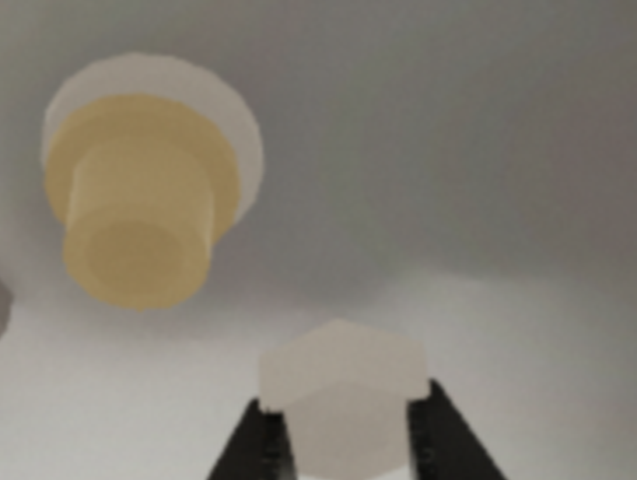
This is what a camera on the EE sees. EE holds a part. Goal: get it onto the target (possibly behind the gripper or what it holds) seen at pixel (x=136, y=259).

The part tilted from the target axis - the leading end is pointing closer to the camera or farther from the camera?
Closer
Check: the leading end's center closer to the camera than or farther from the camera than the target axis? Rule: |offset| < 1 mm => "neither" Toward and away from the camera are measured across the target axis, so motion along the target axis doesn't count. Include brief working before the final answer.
Leading end at [344, 377], target at [136, 259]
Gap along the axis ≈ 6.2 mm
Pushed straight on, it lands at [340, 314]
Its miss has a component of 48.2 px farther from the camera
Scale that way ≈ 10.16 px/mm
Offset = 48.2 / 10.16 = 4.7 mm
So: Farther
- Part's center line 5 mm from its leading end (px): [348, 437]
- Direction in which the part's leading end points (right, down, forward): [-0.07, -0.84, 0.54]
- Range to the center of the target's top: 8.0 cm
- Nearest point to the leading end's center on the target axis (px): [130, 324]
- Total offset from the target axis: 15.2 mm
